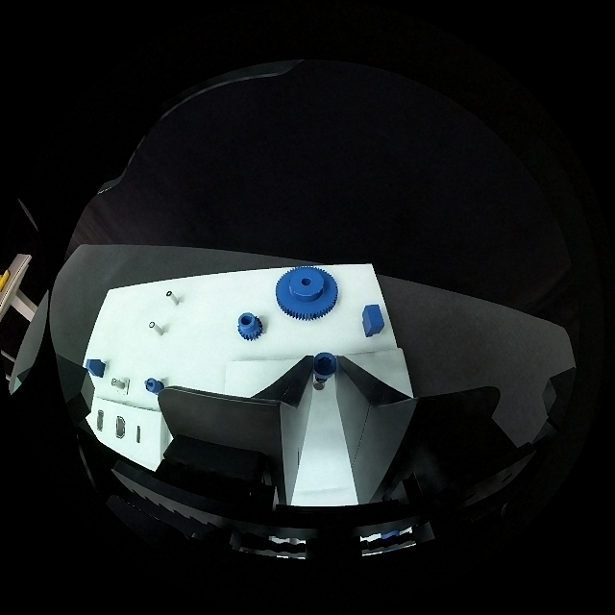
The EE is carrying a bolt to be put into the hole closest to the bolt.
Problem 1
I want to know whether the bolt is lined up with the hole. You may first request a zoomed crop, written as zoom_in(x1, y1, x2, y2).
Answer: zoom_in(260, 330, 360, 430)
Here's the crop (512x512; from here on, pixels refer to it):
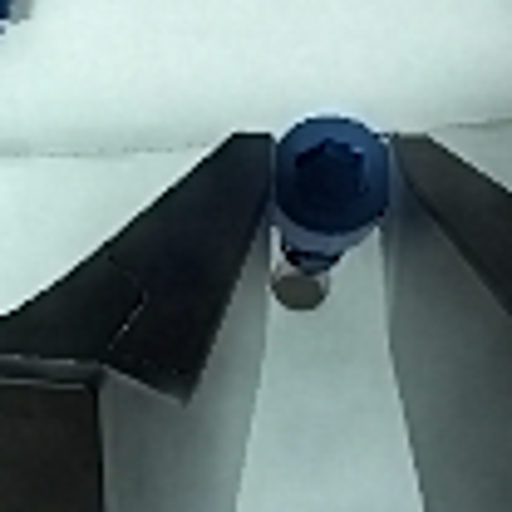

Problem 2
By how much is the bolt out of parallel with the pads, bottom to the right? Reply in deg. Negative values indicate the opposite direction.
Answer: 0

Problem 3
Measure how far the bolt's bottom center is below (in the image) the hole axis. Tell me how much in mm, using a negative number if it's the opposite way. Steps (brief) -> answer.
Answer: Bottom at [312, 242], hole at [301, 281]
Gap along the axis ≈ 31.8 mm
Pushed straight in, it lands at [299, 292]
Its miss has a component of 11.2 px toward the bottom of the picture
Scale that way ≈ 6.44 px/mm
Offset = 11.2 / 6.44 = 1.7 mm
=> 1.7

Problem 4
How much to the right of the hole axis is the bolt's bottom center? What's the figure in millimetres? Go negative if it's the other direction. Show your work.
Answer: Bottom at [312, 242], hole at [301, 281]
Gap along the axis ≈ 31.8 mm
Pushed straight in, it lands at [299, 292]
Its miss has a component of 1.7 px to the left
Scale that way ≈ 6.71 px/mm
Offset = 1.7 / 6.71 = 0.3 mm
=> -0.3

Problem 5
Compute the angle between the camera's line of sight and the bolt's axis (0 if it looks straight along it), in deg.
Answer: 14

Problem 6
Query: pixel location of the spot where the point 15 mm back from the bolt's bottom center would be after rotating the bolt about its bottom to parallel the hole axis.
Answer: [320, 209]
